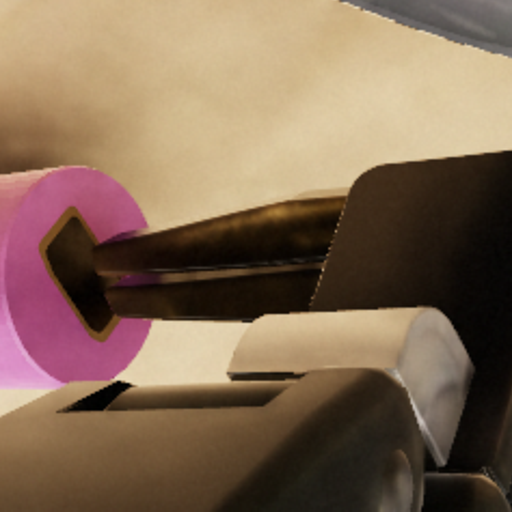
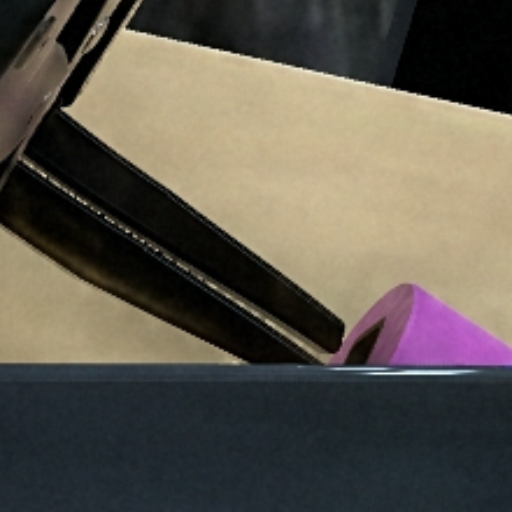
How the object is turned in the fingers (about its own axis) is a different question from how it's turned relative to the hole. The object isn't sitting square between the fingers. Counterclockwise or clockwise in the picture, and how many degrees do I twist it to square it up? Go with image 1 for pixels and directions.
Counterclockwise, 27°
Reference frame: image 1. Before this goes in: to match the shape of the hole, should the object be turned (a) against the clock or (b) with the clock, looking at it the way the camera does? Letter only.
a
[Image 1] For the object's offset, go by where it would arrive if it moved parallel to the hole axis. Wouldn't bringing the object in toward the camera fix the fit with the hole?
Yes
